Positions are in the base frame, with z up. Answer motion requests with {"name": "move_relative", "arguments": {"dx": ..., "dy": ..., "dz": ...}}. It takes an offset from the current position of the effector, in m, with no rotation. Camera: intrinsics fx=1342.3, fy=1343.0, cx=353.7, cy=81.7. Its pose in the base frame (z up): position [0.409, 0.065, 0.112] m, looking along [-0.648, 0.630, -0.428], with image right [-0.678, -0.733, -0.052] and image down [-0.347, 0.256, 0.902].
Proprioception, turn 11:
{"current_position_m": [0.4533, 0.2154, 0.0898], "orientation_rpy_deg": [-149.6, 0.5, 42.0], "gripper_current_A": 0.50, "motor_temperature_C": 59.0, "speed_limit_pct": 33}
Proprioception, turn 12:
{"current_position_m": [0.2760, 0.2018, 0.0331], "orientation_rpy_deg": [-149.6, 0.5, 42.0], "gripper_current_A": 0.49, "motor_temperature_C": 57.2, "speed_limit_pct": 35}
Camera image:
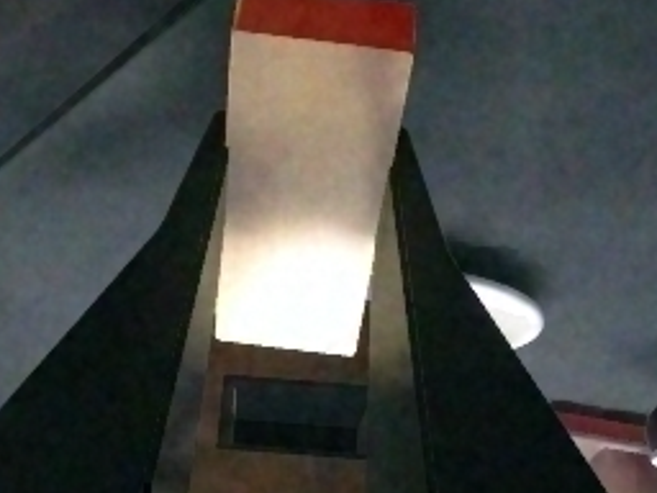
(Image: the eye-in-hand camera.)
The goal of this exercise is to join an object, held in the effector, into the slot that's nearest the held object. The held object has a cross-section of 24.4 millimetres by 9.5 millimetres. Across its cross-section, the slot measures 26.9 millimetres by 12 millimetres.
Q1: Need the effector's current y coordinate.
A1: 0.2018 m
